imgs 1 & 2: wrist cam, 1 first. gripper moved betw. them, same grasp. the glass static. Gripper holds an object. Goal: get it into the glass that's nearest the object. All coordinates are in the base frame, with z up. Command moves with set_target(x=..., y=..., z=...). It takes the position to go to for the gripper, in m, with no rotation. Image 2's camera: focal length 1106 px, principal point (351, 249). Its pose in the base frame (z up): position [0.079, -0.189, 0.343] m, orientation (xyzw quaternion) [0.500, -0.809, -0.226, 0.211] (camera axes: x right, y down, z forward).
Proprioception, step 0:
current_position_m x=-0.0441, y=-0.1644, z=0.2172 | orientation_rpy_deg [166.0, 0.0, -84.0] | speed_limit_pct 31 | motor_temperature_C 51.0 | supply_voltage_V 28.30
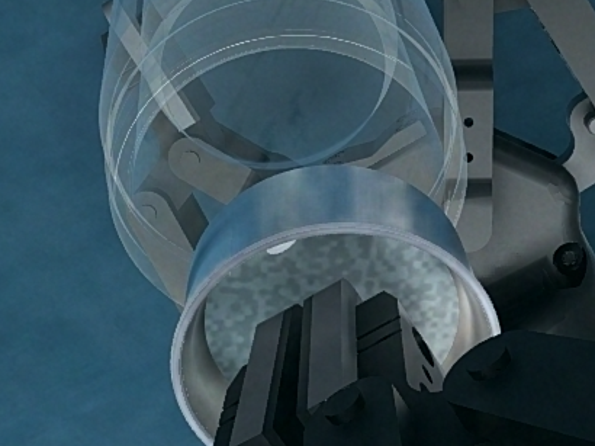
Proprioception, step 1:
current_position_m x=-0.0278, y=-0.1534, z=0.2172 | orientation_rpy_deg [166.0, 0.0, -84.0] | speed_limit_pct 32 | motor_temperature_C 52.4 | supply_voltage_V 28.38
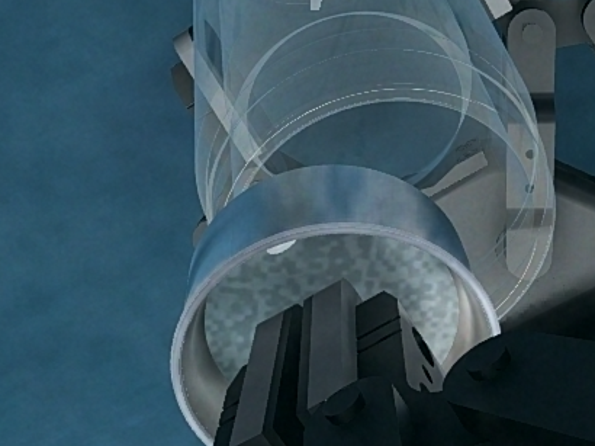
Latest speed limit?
32%

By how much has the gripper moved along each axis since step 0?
x=0.0163, y=0.0110, z=0.0000

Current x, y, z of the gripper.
x=-0.0278, y=-0.1534, z=0.2172

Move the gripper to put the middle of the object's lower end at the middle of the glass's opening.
set_target(x=-0.0311, y=-0.1647, z=0.2059)
